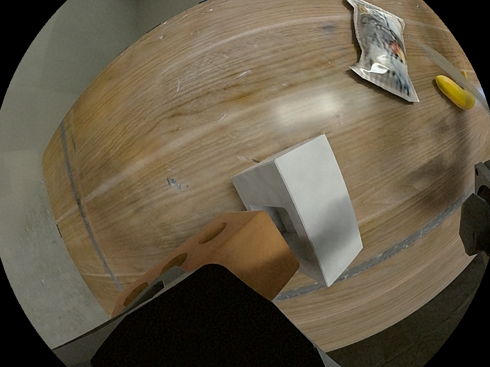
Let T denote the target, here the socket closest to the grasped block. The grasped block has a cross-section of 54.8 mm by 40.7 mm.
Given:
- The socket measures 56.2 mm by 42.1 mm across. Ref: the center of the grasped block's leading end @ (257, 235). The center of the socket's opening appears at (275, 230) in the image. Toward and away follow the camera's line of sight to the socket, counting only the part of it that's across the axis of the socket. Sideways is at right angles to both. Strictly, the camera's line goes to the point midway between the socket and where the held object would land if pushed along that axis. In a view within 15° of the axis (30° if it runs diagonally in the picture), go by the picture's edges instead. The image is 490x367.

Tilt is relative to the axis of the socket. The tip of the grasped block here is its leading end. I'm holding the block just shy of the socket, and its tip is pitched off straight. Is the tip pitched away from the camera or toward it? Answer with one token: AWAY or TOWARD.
AWAY

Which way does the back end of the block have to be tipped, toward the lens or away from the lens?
Away from the lens

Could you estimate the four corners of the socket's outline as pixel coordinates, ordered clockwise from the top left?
(248, 204), (285, 207), (309, 262), (269, 244)

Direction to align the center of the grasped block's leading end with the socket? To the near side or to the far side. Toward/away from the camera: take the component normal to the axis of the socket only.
Far side

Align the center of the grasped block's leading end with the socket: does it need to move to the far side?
Yes

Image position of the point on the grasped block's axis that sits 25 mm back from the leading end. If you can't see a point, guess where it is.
(229, 262)

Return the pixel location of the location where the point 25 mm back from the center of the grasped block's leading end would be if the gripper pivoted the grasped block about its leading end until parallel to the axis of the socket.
(224, 256)

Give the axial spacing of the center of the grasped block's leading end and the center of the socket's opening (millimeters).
16.8 mm

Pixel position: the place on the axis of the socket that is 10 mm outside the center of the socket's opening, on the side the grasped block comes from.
(264, 237)

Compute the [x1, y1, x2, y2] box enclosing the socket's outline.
[248, 204, 309, 262]

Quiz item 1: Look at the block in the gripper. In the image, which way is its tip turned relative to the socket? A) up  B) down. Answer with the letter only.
A

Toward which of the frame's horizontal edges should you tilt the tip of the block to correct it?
Toward the bottom edge

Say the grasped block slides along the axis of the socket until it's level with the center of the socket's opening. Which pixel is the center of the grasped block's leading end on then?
(278, 221)

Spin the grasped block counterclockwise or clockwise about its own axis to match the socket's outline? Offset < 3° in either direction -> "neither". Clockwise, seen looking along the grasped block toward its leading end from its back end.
neither
